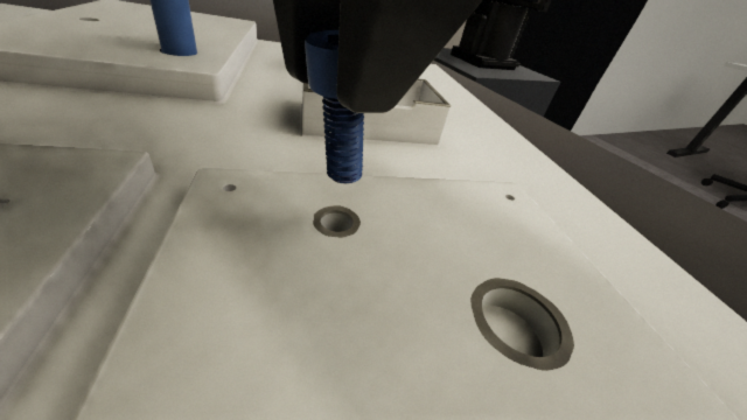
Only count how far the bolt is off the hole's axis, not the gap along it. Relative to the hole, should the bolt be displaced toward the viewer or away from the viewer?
Away from the viewer

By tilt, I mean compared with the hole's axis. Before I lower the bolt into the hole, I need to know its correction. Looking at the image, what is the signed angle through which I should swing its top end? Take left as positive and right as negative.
-6.5°

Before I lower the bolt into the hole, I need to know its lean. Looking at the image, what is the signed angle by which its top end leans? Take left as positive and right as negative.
6.5°

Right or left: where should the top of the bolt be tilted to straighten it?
right

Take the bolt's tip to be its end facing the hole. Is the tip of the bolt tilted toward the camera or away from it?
away

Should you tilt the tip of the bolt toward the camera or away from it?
toward

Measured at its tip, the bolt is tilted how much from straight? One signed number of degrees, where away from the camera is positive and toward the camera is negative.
+4.7°
